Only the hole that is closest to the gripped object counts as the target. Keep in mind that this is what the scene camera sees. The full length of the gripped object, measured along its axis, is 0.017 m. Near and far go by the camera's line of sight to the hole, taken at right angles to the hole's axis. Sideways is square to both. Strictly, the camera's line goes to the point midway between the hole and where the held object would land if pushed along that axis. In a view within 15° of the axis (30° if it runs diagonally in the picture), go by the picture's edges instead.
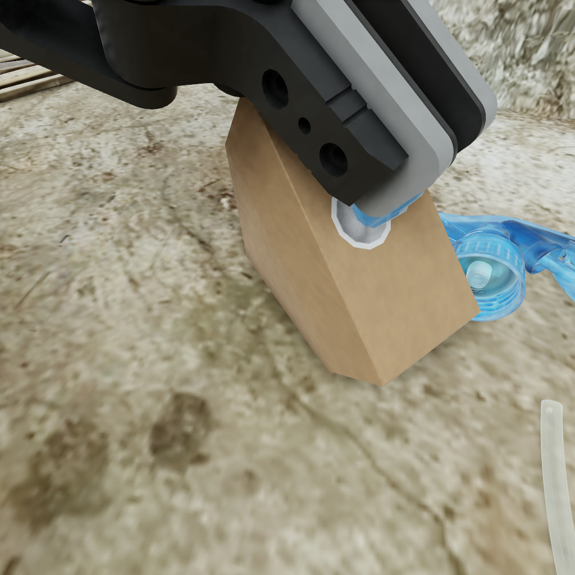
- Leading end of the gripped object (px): (369, 209)
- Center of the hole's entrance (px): (362, 214)
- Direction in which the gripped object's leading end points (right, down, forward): [-0.34, 0.17, 0.93]
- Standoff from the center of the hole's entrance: 3.3 mm
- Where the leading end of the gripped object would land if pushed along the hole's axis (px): (362, 213)
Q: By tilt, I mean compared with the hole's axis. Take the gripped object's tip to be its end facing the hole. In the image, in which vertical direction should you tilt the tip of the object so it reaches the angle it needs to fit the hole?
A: Up
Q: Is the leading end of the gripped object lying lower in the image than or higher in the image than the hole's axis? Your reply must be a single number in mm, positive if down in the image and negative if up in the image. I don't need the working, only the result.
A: -0.3
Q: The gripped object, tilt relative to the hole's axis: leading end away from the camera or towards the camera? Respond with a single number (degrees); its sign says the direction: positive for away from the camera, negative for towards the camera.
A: 0
